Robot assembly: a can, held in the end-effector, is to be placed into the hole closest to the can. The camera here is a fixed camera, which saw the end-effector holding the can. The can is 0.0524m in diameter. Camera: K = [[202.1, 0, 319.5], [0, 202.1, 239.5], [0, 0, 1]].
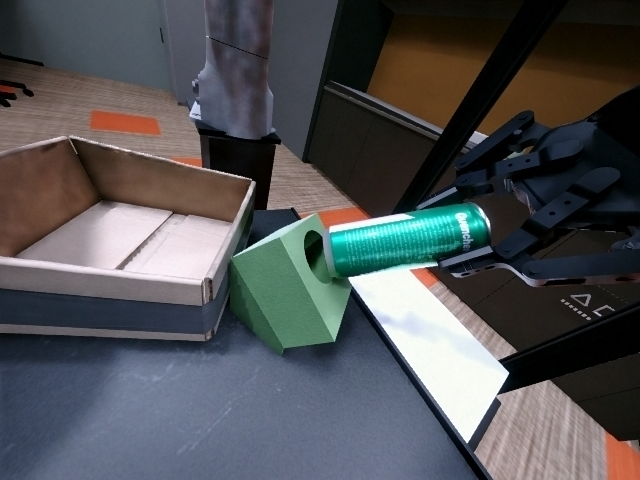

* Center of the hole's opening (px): (320, 256)
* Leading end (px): (327, 253)
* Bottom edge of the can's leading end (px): (331, 276)
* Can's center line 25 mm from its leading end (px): (352, 249)
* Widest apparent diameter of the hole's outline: 56 px
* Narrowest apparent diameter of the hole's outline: 25 px
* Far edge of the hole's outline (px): (330, 252)
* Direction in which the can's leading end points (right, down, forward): [-0.97, 0.16, 0.16]
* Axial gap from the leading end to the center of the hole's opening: 8.5 mm
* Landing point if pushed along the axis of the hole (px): (320, 255)
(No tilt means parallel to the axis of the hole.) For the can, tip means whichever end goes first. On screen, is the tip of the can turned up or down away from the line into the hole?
up
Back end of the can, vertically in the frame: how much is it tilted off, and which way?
10°, down
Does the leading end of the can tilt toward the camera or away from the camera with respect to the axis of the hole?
Toward
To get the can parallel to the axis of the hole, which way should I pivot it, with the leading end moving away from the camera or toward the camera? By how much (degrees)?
Away, 17°
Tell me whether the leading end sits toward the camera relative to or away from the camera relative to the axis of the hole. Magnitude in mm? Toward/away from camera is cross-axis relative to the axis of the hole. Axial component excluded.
Can't tell exactly from this view: somewhere between 6.0 mm toward and 4.0 mm away. I'd look again from closer, or from another side.
